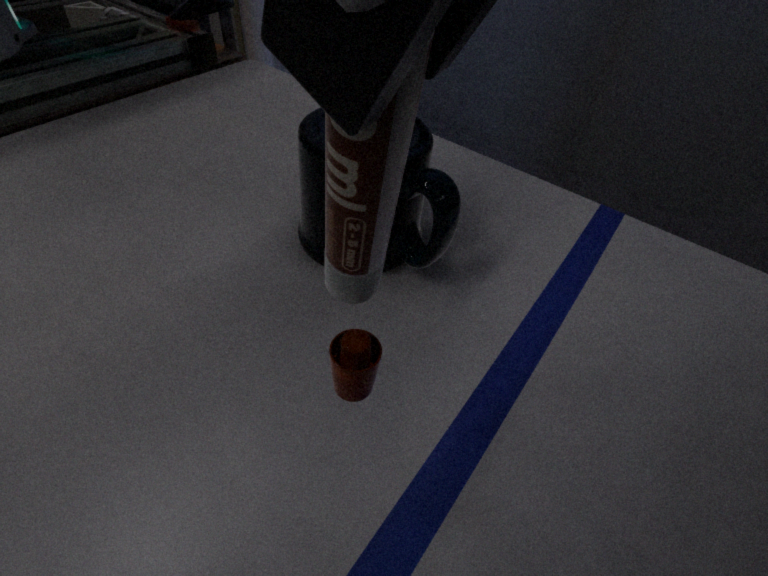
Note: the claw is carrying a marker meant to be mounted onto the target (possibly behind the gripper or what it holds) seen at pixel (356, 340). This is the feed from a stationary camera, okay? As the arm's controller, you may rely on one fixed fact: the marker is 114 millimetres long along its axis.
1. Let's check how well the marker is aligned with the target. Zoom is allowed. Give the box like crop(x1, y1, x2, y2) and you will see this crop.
crop(240, 130, 510, 400)
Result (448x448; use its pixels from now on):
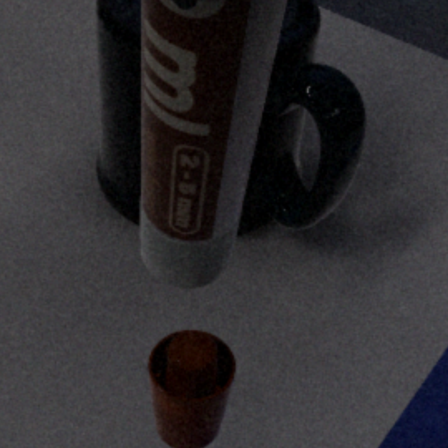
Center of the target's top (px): (193, 348)
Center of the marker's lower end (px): (186, 248)
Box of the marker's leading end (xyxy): [140, 210, 232, 289]
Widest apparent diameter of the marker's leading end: 92 px
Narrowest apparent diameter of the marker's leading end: 79 px
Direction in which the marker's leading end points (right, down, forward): [-0.12, 0.48, 0.87]

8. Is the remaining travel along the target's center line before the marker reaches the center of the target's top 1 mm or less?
No
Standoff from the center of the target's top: 19.0 mm
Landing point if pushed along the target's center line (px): (183, 311)

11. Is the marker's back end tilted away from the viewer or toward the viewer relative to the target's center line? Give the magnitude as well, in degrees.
Toward, 14°

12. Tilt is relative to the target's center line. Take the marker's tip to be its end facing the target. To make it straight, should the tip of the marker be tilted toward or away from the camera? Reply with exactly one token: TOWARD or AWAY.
TOWARD

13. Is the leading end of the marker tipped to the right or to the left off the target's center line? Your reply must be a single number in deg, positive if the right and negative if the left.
-2

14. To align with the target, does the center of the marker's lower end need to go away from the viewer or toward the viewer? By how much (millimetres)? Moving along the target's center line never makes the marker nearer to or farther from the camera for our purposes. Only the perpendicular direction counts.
Toward, 9.5 mm

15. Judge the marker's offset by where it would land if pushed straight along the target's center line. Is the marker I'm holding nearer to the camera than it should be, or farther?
It's farther than it should be.

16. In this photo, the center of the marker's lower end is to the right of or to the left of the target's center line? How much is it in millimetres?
Left, 2.4 mm

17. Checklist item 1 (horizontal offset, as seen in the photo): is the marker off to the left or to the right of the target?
Left
